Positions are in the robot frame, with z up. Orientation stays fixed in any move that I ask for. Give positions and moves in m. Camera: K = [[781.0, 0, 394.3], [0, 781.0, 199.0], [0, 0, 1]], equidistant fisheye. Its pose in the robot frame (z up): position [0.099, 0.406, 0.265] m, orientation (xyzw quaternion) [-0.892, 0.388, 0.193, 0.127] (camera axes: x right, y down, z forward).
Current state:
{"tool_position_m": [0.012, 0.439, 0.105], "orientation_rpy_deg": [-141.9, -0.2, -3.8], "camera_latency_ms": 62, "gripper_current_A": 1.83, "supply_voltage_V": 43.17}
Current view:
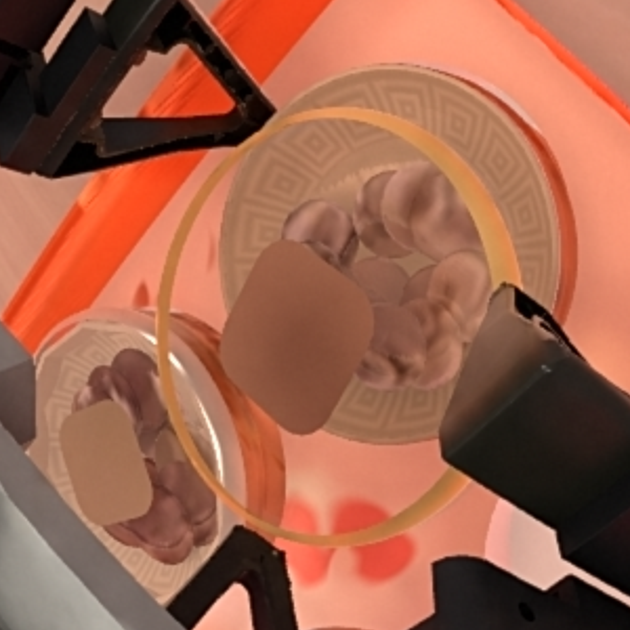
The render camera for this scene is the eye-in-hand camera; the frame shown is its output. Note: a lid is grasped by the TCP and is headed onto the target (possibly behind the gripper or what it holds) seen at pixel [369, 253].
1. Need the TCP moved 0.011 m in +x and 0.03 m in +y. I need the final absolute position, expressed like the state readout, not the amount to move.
[0.023, 0.469, 0.105]
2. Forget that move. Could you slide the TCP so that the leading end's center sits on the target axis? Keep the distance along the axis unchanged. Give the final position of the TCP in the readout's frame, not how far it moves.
[0.028, 0.451, 0.105]
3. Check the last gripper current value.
1.83 A
